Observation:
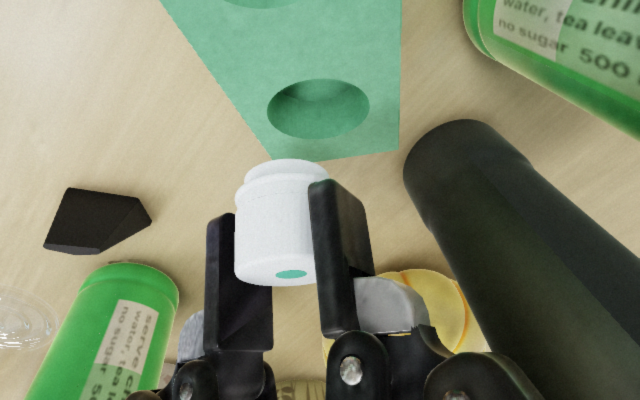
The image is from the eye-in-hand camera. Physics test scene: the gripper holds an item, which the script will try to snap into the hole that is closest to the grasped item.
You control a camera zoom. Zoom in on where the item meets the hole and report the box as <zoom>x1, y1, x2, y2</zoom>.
<zoom>80, 0, 440, 360</zoom>
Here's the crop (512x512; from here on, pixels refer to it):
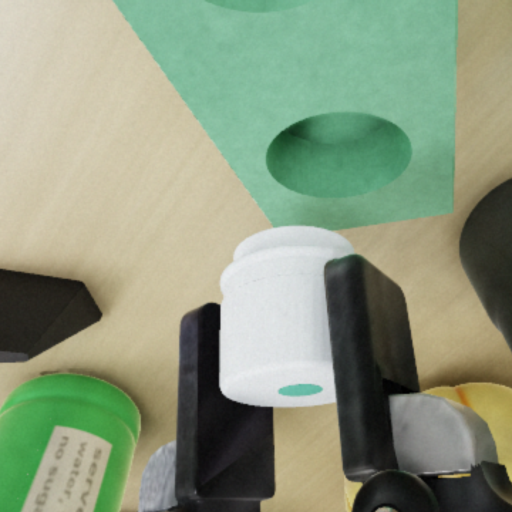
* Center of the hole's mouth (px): (339, 160)
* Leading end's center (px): (294, 257)
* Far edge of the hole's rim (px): (338, 198)
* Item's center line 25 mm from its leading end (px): (299, 371)
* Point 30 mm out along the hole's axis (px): (348, 281)
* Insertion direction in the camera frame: [-0.07, -0.93, 0.35]
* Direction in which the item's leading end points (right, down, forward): [-0.08, -0.90, 0.44]

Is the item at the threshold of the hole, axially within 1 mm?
No
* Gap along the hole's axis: 24.2 mm
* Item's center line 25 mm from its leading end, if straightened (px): (299, 374)
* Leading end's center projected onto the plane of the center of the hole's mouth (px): (291, 161)
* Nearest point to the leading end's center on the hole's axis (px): (346, 255)

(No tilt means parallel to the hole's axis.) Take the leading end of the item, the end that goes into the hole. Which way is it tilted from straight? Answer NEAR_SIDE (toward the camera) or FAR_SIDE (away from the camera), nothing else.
FAR_SIDE

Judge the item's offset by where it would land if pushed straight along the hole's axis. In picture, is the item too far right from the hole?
No

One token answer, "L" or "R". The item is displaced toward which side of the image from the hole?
L
